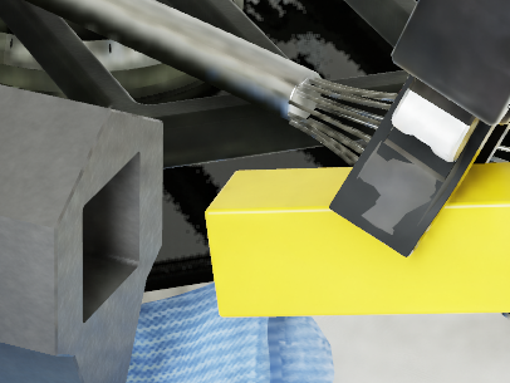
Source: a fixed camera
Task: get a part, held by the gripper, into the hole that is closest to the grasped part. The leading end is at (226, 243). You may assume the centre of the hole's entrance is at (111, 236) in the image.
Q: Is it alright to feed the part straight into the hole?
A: No. Tilt the part's tail end 14° down in the image and 2° towards the camera, pivoting on its leading end. Twist it 5° counterclockwise, as seen from its tail end. Shift the part 4.6 mm down in the image and 20.9 mm away from the camera. Then push it straight in.
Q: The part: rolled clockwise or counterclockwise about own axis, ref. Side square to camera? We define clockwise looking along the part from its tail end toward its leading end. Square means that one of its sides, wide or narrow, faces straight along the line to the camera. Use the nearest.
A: counterclockwise
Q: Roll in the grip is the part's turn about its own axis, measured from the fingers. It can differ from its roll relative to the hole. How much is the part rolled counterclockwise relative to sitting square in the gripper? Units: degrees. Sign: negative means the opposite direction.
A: 8
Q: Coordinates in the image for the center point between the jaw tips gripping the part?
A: (391, 215)
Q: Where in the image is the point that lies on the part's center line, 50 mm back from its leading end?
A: (436, 238)
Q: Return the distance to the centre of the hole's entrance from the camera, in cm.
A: 92.2 cm
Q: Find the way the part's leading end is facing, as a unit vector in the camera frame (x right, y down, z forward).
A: [-0.94, 0.02, 0.35]
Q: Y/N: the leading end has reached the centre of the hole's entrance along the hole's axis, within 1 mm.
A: no
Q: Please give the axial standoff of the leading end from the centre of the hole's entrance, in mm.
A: 36.9 mm
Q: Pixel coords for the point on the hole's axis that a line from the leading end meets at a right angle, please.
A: (251, 269)
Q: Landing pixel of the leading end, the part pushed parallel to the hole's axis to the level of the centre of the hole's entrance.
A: (83, 210)
